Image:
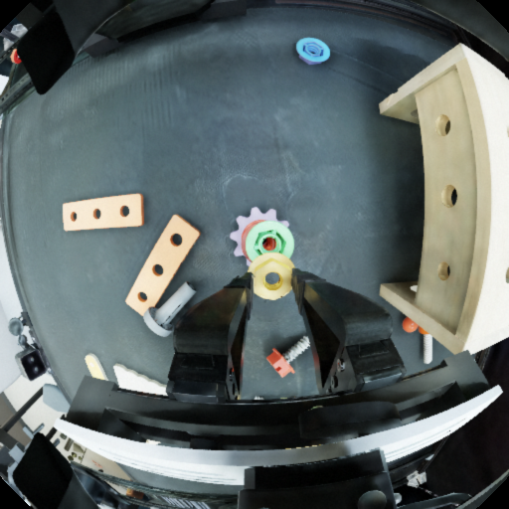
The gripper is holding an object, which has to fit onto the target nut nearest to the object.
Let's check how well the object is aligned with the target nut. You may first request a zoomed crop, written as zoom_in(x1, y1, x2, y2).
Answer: zoom_in(170, 190, 360, 380)
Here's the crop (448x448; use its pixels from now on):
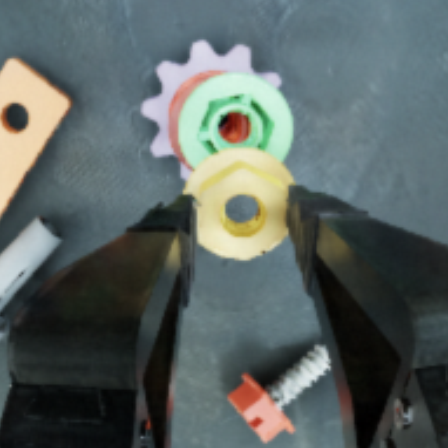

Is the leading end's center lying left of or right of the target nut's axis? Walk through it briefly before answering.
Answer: Leading end at (240, 203), target nut at (236, 130)
Gap along the axis ≈ 3.9 mm
Pushed straight on, it lands at (239, 199)
Its miss has a component of 4.2 px right
Scale that way ≈ 3.32 px/mm
Offset = 4.2 / 3.32 = 1.3 mm
So: Right

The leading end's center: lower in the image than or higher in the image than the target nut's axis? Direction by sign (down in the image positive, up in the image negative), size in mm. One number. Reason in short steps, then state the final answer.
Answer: Leading end at (240, 203), target nut at (236, 130)
Gap along the axis ≈ 3.9 mm
Pushed straight on, it lands at (239, 199)
Its miss has a component of 68.8 px down in the image
Scale that way ≈ 3.25 px/mm
Offset = 68.8 / 3.25 = 21.2 mm
So: 21.2

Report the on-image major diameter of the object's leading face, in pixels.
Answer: 115 px

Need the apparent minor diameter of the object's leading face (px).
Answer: 110 px

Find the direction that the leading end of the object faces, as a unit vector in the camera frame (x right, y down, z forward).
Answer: [0.01, -0.19, 0.98]

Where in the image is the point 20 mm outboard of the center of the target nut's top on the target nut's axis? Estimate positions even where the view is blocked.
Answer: (241, 142)

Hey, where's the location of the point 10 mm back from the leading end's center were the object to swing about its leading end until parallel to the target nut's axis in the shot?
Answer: (242, 213)

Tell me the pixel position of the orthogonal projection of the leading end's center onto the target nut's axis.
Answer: (237, 132)
